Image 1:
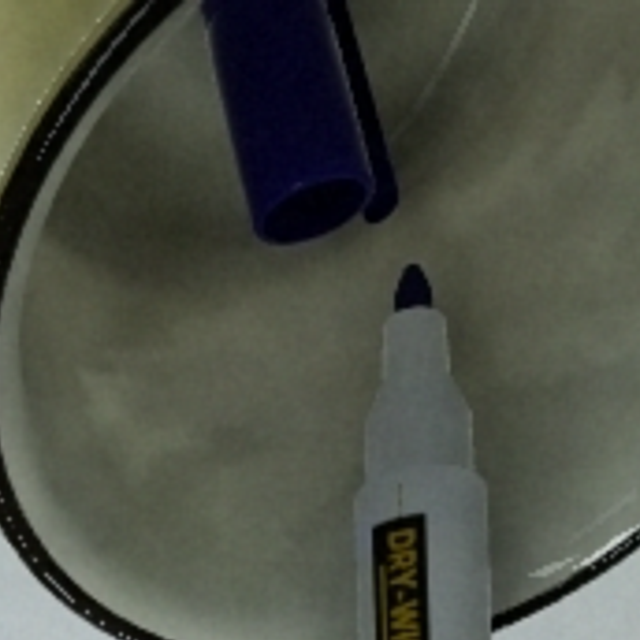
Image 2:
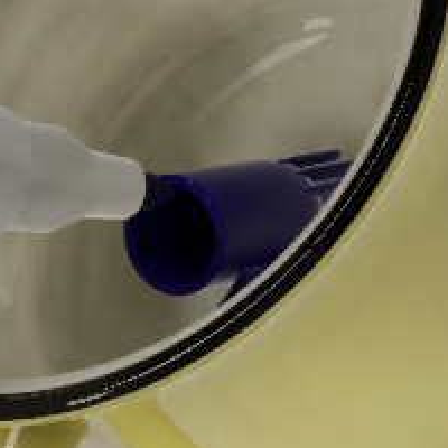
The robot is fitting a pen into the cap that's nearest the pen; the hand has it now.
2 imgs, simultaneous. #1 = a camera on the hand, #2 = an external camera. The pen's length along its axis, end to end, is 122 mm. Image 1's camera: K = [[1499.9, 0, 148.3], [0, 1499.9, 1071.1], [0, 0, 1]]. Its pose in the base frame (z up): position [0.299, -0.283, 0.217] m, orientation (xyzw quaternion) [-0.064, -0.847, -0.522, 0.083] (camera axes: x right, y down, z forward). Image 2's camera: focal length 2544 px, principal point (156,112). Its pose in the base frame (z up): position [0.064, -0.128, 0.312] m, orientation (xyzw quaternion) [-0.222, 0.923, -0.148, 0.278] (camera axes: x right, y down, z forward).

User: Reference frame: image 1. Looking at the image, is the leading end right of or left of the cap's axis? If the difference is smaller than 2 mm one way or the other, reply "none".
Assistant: Right

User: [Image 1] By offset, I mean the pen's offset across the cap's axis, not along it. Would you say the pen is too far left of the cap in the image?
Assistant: No

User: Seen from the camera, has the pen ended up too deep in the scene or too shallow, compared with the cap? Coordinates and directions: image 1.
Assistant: Too shallow

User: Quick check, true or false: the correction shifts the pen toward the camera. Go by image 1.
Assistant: False

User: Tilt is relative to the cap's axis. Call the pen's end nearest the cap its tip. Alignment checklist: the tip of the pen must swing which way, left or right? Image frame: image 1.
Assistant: left

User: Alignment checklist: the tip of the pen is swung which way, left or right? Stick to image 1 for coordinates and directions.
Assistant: right

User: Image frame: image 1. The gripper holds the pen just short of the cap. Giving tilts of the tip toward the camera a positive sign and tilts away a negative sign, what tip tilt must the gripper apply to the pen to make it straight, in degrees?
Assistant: +12°
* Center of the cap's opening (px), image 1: (314,210)
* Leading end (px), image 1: (412,265)
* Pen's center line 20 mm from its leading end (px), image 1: (417,426)
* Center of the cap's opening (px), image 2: (172,235)
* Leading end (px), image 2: (170,194)
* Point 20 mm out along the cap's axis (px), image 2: (77,257)
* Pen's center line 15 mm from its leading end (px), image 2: (77,182)
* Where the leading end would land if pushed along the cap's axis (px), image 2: (231,181)
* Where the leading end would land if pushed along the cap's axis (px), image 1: (383,153)

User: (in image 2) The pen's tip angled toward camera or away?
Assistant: toward
